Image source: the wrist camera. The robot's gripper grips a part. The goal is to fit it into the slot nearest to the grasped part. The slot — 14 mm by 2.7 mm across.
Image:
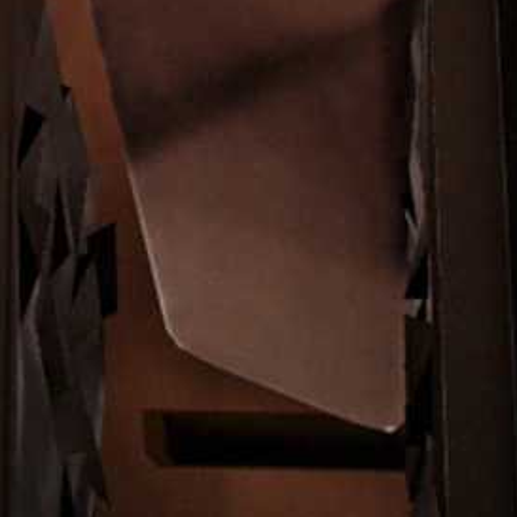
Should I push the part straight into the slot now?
No. Roll the part 22 deg counterclockwise, as seen from its tail end. Then push it straight in.
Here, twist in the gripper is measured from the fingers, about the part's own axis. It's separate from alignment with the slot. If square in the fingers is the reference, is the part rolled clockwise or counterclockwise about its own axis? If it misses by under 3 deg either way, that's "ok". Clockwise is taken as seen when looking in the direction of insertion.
clockwise
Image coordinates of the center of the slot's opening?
[297, 441]
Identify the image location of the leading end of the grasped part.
[286, 388]
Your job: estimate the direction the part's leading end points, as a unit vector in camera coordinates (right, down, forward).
[0.07, 0.46, 0.88]
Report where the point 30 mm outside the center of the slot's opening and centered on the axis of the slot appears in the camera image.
[258, 189]
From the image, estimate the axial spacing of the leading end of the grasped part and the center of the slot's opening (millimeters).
9 mm
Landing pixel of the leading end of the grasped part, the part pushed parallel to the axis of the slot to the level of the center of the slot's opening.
[296, 450]
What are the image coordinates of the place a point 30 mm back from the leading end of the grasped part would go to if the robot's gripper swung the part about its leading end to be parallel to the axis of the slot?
[241, 98]
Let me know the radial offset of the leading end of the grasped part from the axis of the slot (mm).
0 mm
